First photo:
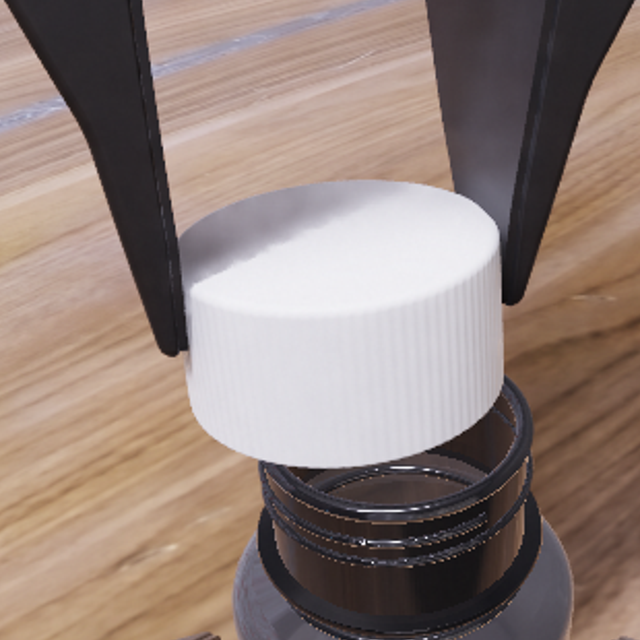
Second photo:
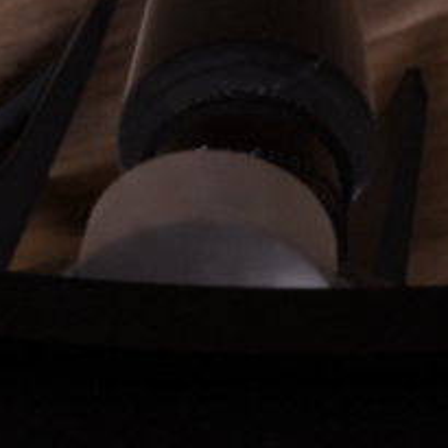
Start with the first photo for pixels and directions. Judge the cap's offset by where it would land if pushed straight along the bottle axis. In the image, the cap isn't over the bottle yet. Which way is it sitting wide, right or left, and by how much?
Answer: Left, 5.4 mm
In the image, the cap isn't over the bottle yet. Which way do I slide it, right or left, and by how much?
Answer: Right, 5.4 mm
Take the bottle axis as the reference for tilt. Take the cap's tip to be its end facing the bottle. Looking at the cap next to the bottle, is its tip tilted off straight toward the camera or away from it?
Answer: Its tip is tilted off toward the camera.
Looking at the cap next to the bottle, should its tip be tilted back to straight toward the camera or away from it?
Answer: Its tip should be tilted back away from the camera.
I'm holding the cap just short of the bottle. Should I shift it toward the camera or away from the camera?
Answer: I should shift it toward the camera.
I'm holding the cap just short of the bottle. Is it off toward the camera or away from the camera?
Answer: It's off away from the camera.
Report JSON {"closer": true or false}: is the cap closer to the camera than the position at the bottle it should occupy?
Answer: {"closer": false}
